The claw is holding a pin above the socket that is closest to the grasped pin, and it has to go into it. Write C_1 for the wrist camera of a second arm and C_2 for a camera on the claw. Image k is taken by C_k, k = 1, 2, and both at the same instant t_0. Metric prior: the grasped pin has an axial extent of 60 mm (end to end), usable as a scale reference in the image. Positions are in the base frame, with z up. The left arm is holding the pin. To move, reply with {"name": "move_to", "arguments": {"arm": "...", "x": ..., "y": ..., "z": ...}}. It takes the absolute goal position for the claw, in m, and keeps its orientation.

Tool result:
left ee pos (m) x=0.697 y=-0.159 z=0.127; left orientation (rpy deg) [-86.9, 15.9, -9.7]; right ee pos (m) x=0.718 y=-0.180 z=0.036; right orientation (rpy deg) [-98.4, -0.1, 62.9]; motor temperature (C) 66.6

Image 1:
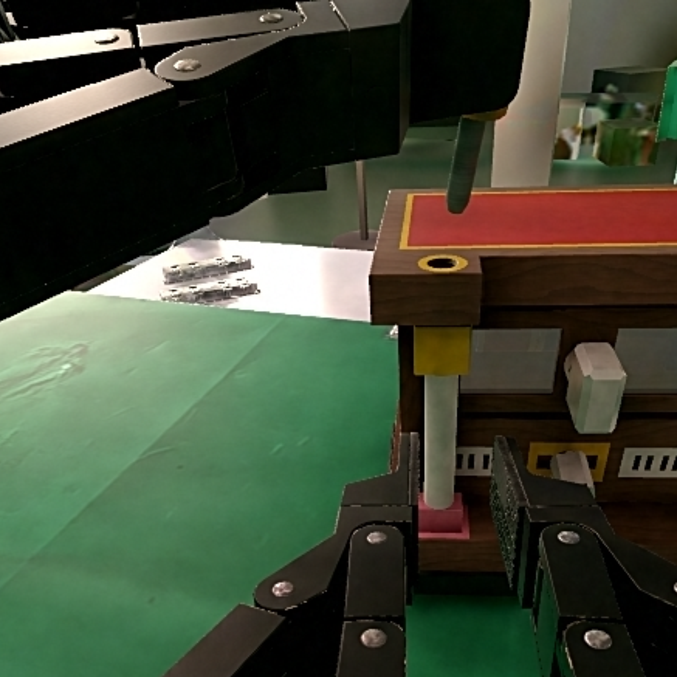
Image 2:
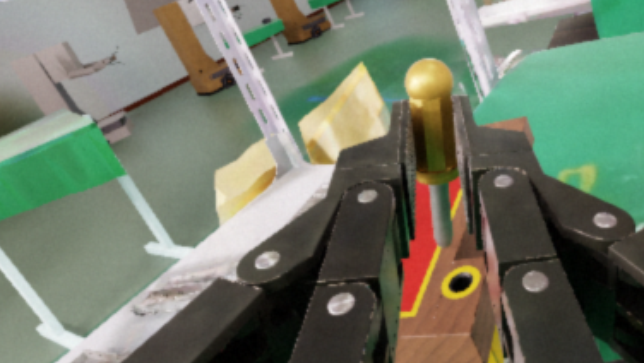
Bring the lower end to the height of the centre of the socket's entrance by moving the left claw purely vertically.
{"name": "move_to", "arguments": {"arm": "left", "x": 0.697, "y": -0.159, "z": 0.115}}

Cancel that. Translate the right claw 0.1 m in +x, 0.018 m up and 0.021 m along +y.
{"name": "move_to", "arguments": {"arm": "right", "x": 0.818, "y": -0.159, "z": 0.054}}
